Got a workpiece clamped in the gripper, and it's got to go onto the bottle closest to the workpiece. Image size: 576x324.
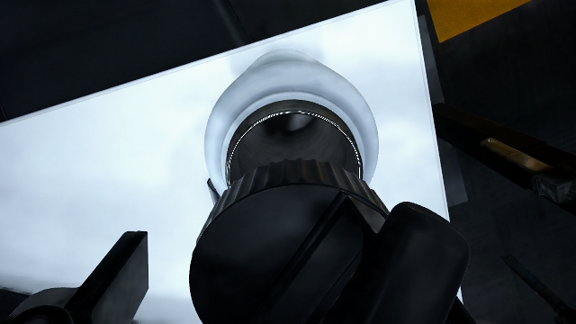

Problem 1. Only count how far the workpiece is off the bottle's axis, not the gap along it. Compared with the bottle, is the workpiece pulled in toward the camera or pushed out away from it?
Pushed out

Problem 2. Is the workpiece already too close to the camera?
No

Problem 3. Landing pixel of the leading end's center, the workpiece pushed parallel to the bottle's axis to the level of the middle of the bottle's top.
(295, 211)

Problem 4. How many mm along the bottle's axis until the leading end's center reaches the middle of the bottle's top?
26.8 mm

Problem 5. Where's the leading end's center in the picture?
(298, 245)

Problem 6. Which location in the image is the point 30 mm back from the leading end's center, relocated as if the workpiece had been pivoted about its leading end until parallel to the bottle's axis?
(303, 304)

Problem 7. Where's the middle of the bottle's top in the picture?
(294, 177)

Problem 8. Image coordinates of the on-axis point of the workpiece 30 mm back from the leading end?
(302, 303)

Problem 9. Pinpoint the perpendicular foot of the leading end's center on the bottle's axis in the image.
(296, 205)

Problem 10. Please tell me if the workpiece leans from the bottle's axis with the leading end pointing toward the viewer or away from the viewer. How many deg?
0°

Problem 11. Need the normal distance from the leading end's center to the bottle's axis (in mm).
16.3 mm
